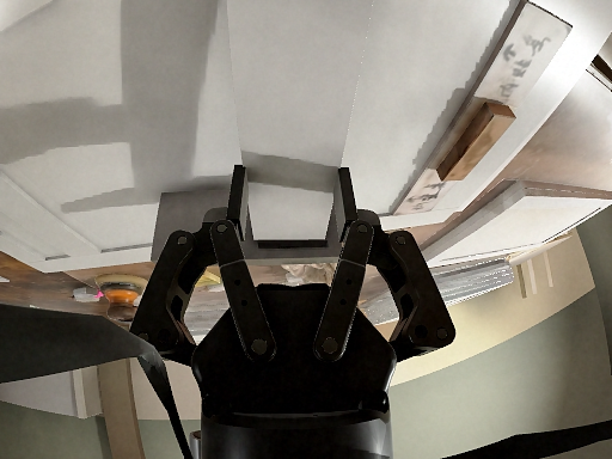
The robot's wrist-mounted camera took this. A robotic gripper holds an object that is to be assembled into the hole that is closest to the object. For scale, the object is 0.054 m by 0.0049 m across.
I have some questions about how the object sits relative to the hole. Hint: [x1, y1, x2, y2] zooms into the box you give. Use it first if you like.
[120, 0, 490, 370]
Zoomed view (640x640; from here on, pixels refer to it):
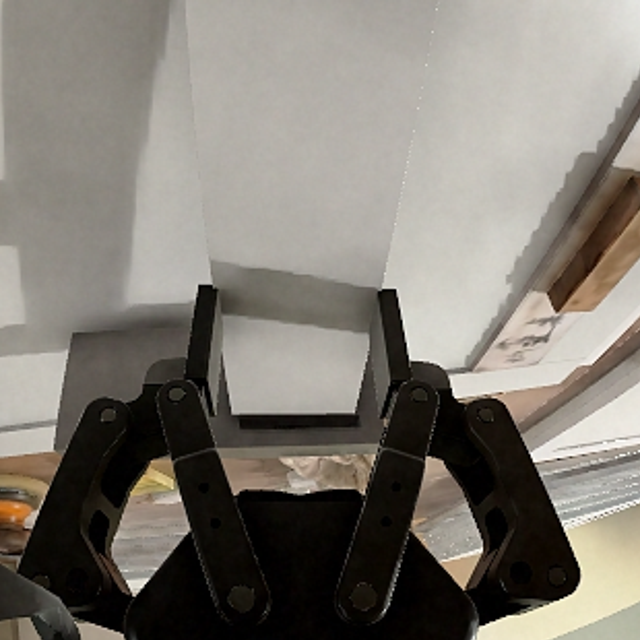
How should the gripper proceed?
Swing the object's tail end 10 deg toward the camera, pivoting on its leading end. Move the object 2.7 mm right and 4.6 mm toward the camera. Then guide it straight in.
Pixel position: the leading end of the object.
(293, 409)
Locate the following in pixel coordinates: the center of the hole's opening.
(299, 422)
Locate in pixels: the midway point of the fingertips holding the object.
(296, 298)
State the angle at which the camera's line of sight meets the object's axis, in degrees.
32 deg
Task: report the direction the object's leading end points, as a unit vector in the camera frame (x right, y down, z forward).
[-0.06, 0.55, 0.83]
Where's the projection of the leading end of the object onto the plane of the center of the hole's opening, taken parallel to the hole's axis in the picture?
(293, 412)
